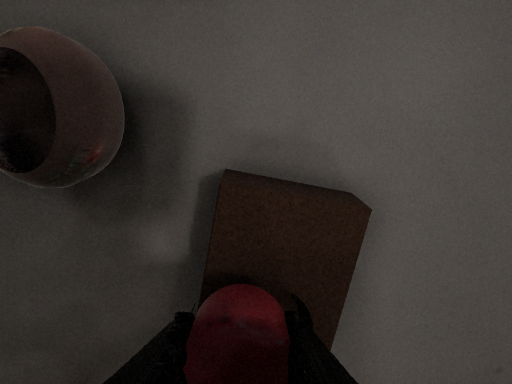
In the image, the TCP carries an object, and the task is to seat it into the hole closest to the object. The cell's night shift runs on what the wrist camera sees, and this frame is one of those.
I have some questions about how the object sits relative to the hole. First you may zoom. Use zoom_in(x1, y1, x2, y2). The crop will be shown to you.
zoom_in(100, 144, 340, 384)
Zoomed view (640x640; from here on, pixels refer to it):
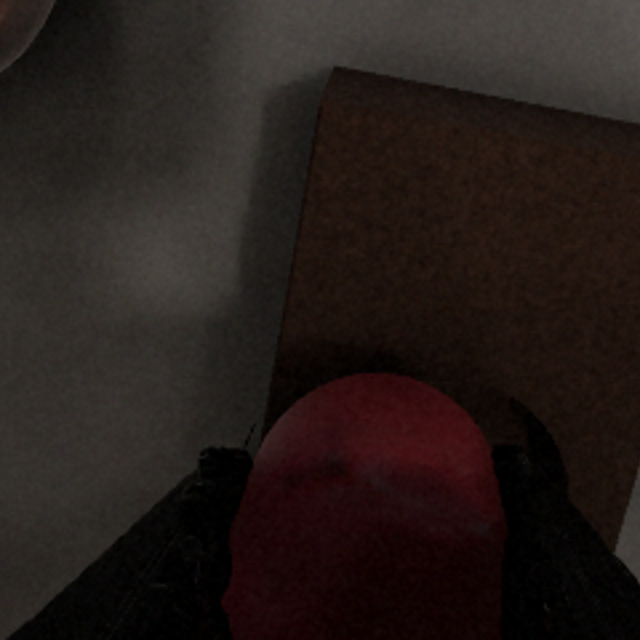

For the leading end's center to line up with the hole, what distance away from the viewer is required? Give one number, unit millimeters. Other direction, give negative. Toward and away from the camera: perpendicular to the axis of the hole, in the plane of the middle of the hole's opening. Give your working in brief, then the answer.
Leading end at (371, 517), hole at (445, 513)
Gap along the axis ≈ 10.0 mm
Pushed straight in, it lands at (374, 460)
Its miss has a component of 53.7 px toward the viewer
Scale that way ≈ 7.2 px/mm
Offset = 53.7 / 7.2 = 7.5 mm
So: 7.5

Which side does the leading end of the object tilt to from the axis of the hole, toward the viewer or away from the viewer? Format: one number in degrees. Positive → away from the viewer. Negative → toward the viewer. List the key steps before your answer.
If it were straight, the object would be seen about 38° from end-on
It's seen about 37° from end-on
Its rear end leans 38 - 37 = 1° toward the viewer, so its leading end points away from the viewer
So: 1
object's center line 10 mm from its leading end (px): (366, 585)
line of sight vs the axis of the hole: 38 degrees
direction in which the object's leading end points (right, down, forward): [0.00, -0.23, 0.97]
